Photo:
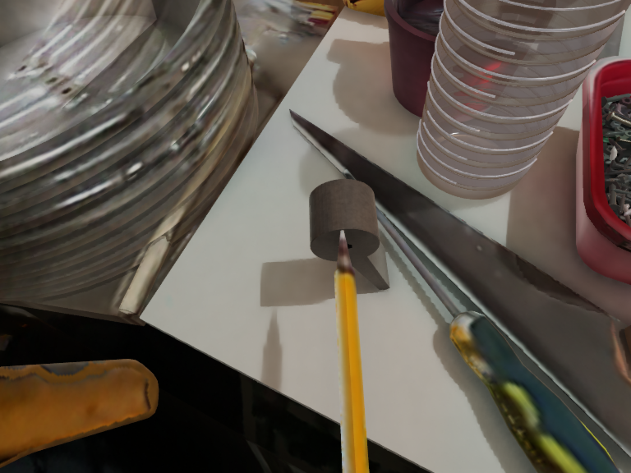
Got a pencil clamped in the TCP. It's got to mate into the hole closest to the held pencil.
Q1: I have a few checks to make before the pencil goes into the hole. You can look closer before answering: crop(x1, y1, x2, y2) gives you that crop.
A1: crop(290, 180, 410, 300)
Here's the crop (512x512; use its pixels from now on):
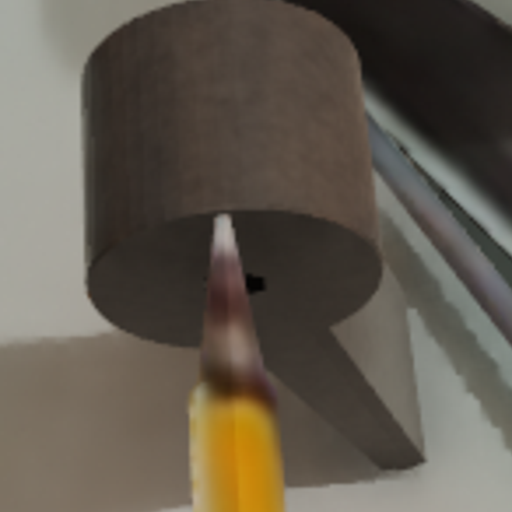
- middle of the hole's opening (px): (234, 284)
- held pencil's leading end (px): (222, 218)
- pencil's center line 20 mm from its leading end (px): (231, 367)
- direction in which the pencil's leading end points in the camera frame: [-0.02, -0.87, 0.50]
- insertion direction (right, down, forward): [-0.03, -0.87, 0.50]
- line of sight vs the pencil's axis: 59.6°
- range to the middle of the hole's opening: 22.2 cm
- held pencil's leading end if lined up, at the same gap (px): (235, 296)
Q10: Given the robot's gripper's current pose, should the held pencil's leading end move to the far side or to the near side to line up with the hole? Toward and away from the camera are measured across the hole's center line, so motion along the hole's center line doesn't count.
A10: far side
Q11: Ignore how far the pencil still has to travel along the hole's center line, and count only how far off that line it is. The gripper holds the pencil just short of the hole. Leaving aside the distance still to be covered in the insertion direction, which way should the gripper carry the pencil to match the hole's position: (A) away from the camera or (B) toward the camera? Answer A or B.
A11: A
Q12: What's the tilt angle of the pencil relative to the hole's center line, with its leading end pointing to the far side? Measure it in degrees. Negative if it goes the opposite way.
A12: -0.1
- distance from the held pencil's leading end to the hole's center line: 0.0206 m
